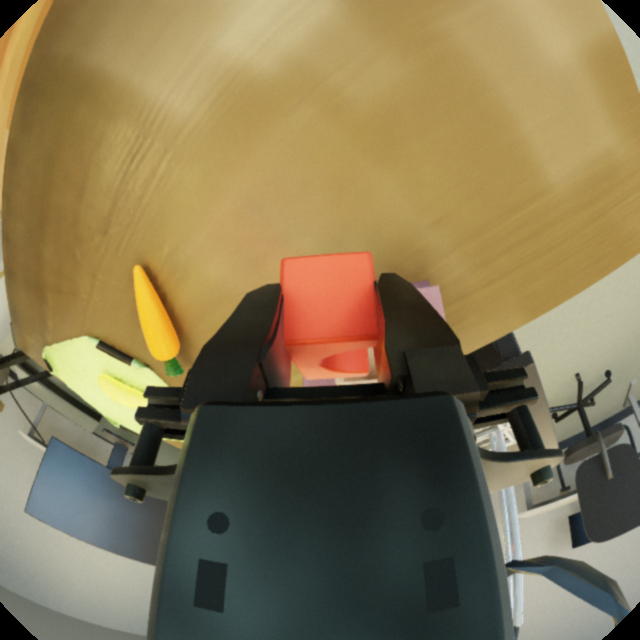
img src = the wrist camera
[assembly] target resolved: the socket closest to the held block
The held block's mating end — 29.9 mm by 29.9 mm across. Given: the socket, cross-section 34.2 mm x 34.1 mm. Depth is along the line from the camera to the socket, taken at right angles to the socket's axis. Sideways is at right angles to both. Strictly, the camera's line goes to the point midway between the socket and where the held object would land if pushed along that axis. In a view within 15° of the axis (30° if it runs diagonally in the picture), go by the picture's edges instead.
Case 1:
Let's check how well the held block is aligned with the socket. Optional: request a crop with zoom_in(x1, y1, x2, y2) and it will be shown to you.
zoom_in(230, 230, 450, 450)
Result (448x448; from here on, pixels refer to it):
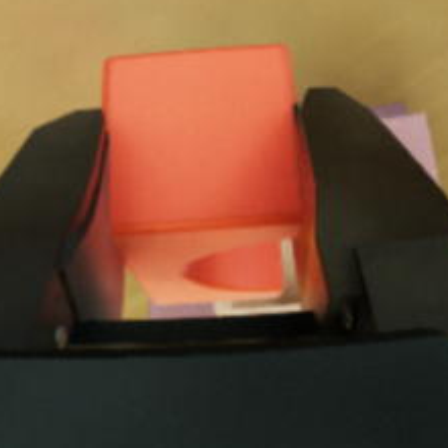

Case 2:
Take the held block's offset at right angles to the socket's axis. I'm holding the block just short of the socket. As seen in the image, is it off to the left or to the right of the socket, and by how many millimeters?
To the left, 14.5 mm

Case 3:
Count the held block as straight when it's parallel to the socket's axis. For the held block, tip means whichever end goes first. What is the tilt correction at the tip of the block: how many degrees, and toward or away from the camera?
4° toward the camera

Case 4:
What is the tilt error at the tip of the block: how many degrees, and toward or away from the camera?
4° away from the camera

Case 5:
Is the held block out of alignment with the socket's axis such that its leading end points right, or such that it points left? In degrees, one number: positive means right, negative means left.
-8
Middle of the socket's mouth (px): x=281, y=241
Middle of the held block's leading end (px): x=214, y=240
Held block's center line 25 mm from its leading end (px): x=207, y=206
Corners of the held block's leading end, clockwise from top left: x=150, y=186, x=271, y=178, x=282, y=298, x=153, y=306
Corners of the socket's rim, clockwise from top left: x=215, y=189, x=338, y=175, x=351, y=298, x=221, y=310
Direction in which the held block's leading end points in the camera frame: [0.10, 0.36, 0.93]
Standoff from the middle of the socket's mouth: 19.7 mm
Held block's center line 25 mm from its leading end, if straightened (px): x=188, y=207
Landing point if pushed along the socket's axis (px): x=229, y=260
